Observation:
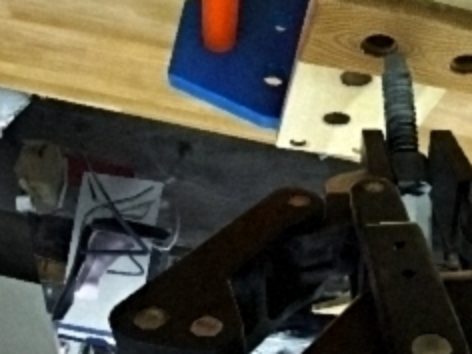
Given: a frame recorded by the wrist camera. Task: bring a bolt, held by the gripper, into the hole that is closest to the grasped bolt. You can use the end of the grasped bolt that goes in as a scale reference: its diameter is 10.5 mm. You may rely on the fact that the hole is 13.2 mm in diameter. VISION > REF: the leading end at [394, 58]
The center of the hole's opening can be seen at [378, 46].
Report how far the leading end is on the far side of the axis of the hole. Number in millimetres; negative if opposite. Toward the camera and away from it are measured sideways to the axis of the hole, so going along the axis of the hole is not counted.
5.4
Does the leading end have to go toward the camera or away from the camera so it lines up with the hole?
toward
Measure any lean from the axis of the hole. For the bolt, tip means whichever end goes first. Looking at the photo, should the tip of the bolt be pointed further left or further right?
It should be pointed further right.
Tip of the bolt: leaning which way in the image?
Left
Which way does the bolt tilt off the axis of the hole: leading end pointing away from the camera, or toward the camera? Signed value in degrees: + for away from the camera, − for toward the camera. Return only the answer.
1
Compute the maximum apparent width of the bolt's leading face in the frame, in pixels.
22 px
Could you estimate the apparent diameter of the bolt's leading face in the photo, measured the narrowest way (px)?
13 px
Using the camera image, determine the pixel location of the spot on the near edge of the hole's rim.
[378, 35]
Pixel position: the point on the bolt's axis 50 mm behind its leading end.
[405, 184]
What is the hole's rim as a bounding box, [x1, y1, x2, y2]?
[360, 35, 396, 56]
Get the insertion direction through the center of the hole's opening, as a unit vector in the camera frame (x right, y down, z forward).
[0.08, -0.91, 0.41]
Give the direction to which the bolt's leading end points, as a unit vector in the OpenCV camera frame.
[0.02, -0.90, 0.44]
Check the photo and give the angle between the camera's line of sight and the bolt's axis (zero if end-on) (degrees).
55°
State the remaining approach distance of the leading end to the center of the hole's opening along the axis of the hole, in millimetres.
1.9 mm
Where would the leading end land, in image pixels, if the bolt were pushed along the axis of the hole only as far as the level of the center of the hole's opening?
[394, 54]
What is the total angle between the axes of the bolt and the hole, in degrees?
3°
